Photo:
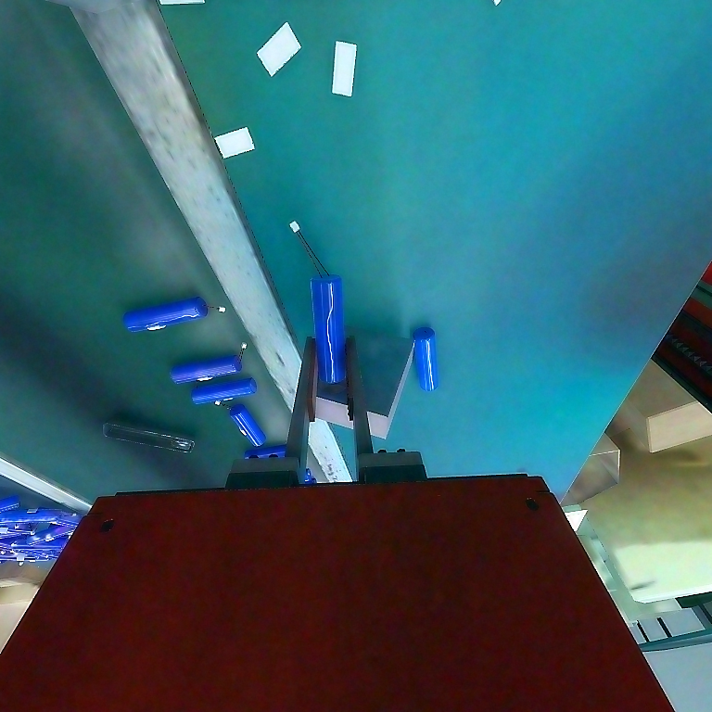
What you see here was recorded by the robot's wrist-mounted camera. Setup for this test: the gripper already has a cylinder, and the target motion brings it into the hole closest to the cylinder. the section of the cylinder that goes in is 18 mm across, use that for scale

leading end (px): (332, 377)
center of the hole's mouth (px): (333, 382)
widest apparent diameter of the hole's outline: 29 px
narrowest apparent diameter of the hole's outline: 21 px
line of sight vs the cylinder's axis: 59.5 deg
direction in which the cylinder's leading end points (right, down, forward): [0.02, 0.89, 0.45]
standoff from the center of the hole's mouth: 5 mm
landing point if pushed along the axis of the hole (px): (333, 382)
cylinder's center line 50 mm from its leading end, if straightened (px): (326, 316)
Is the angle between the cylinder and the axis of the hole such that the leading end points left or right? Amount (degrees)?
left, 1.5 deg
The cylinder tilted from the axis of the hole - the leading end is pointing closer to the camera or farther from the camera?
closer
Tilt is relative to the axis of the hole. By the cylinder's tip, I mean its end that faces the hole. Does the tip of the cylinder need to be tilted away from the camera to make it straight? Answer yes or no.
yes
